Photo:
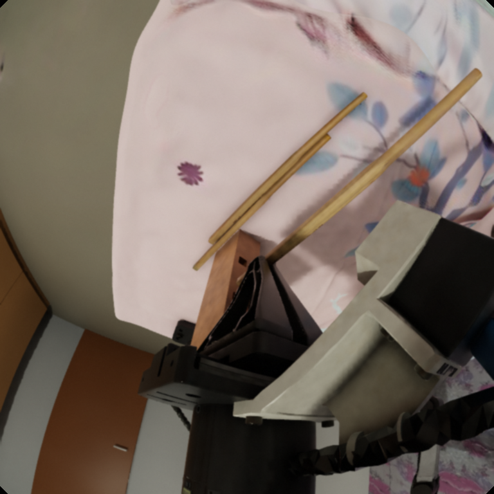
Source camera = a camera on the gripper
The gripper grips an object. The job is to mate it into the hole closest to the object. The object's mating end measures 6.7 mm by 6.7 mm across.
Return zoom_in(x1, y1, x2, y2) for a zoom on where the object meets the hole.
zoom_in(170, 240, 270, 340)
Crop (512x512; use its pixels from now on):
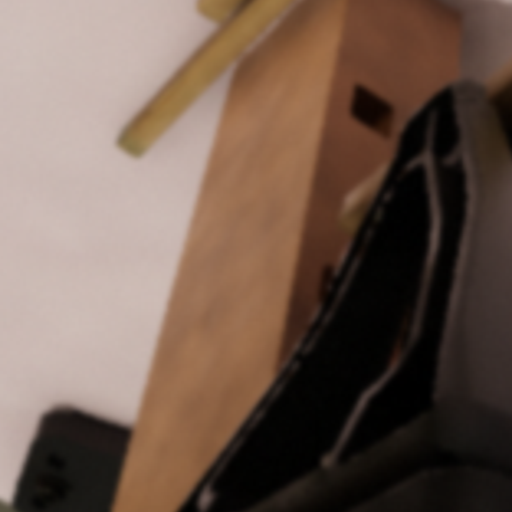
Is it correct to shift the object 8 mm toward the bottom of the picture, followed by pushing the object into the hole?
Not yet. Tilt the object's back end 7 degrees to the far side, pivoting on its leading end. Twist it 7 degrees counterclockwise, as seen from its back end. Then make that move, and guide it straight in.
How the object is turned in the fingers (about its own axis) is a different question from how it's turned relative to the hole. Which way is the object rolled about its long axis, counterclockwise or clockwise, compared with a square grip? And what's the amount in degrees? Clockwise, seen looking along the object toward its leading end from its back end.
clockwise, 10 degrees
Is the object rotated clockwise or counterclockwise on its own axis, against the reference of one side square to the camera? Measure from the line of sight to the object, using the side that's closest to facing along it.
counterclockwise
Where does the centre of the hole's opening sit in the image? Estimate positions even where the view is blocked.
(344, 297)
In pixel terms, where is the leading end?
(356, 223)
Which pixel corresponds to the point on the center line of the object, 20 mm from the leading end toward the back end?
(433, 160)
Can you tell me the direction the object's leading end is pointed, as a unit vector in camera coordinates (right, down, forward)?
[-0.56, 0.54, 0.62]
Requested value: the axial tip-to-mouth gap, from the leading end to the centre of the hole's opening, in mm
11 mm
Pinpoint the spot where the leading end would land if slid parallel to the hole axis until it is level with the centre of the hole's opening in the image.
(313, 256)
